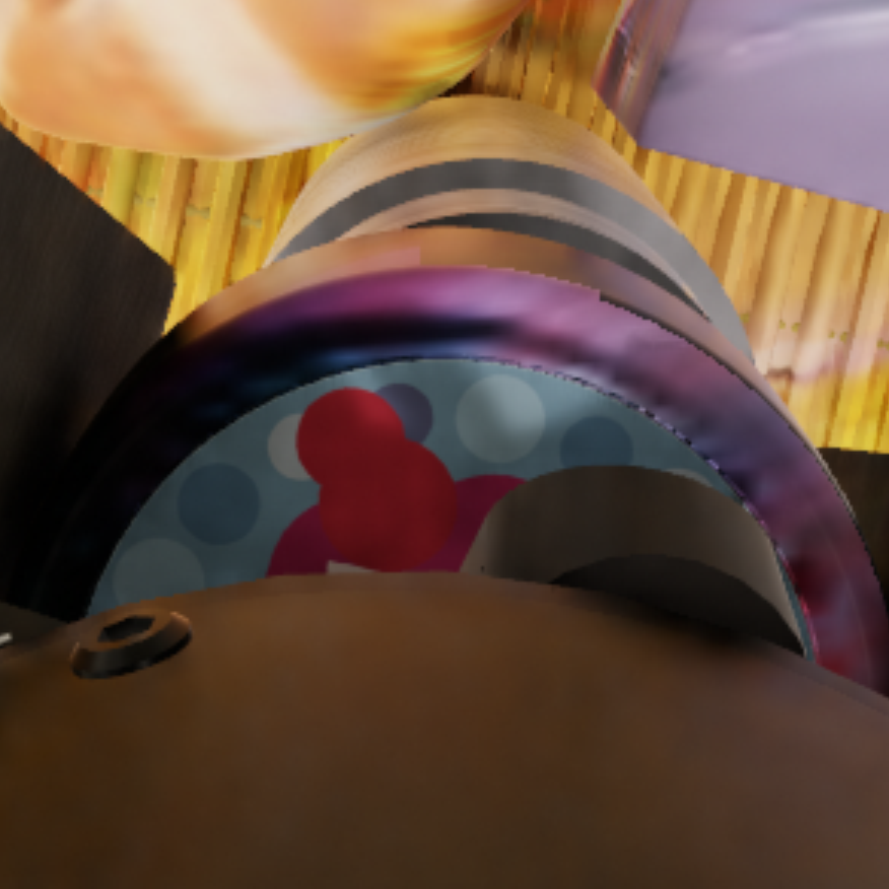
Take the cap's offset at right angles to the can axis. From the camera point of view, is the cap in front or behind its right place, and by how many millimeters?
Behind, 1.0 mm

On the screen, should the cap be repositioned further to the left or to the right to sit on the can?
It should be repositioned further to the right.

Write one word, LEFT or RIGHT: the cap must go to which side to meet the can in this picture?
RIGHT

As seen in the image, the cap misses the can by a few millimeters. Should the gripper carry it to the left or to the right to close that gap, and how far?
To the right, 3.8 mm
